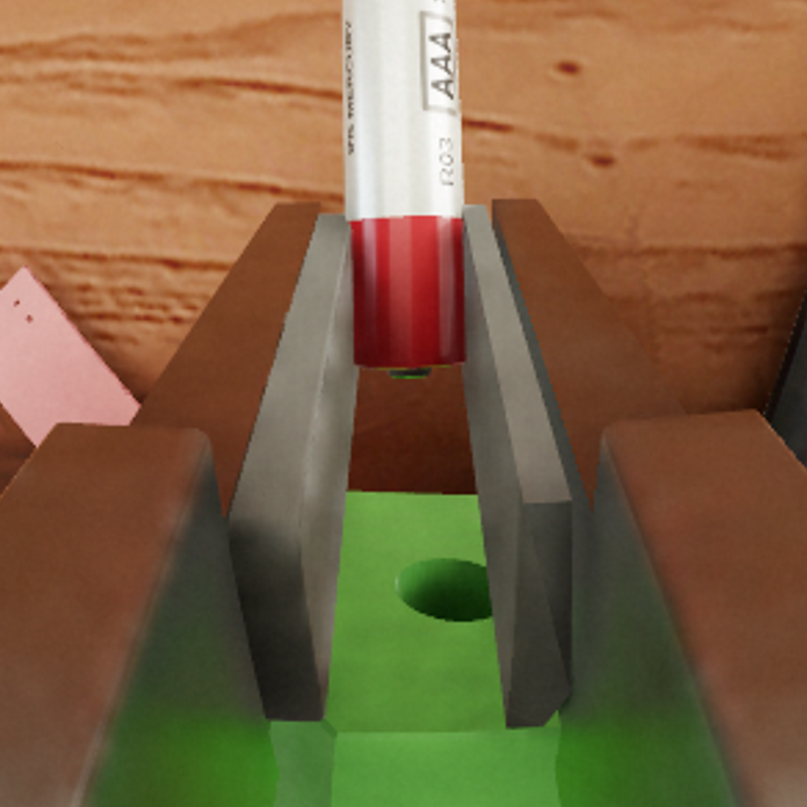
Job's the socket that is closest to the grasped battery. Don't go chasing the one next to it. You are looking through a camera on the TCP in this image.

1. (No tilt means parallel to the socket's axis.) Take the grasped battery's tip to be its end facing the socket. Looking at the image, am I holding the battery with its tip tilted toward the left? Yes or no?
No
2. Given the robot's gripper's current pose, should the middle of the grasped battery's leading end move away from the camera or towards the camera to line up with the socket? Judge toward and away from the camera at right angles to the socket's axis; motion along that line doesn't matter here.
away
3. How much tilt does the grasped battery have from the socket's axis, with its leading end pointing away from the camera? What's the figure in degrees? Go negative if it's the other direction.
-13
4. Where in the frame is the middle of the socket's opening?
(454, 588)
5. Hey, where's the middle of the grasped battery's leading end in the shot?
(409, 376)
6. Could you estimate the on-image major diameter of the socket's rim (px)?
118 px
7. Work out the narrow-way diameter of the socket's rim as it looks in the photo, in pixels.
62 px
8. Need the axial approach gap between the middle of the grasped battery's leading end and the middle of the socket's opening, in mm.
28.8 mm
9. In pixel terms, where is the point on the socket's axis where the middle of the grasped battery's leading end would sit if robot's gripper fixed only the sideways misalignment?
(485, 346)
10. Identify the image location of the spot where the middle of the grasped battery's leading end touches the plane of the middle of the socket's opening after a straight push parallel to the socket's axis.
(382, 644)
